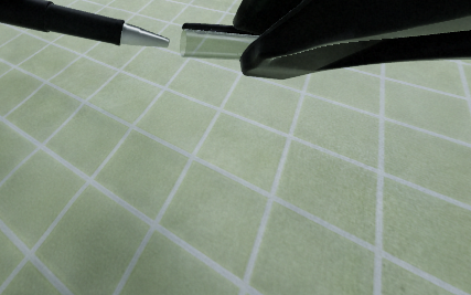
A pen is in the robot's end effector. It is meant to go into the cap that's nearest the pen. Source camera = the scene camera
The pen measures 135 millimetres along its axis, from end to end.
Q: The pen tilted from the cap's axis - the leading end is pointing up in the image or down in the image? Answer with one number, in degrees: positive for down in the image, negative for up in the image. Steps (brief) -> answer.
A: Leading end at (168, 43)
30 mm back along its center line: (73, 22)
If it were straight, that would be at (71, 36)
The difference has a component of 14.2 px up in the image
At about 3.31 px/mm, that's 14.2 / 3.31 = 4.3 mm
Its tail end leans asin(4.3 / 30) = 8° that way, so its leading end points down in the image
Final answer: 8

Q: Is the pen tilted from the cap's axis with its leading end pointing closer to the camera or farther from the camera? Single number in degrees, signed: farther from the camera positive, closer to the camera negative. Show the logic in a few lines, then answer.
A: Leading end at (168, 43)
30 mm back along its center line: (73, 22)
If it were straight, that would be at (71, 36)
The difference has a component of 1.2 px farther from the camera
At about 0.75 px/mm, that's 1.2 / 0.75 = 1.6 mm
Its tail end leans asin(1.6 / 30) = 3° that way, so its leading end points closer to the camera
Final answer: -3

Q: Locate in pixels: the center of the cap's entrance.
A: (182, 43)

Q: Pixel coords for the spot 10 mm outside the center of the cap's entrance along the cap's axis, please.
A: (153, 41)

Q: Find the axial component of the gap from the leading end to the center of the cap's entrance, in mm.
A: 4.9

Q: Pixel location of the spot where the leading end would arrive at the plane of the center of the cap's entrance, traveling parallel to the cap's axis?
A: (182, 44)
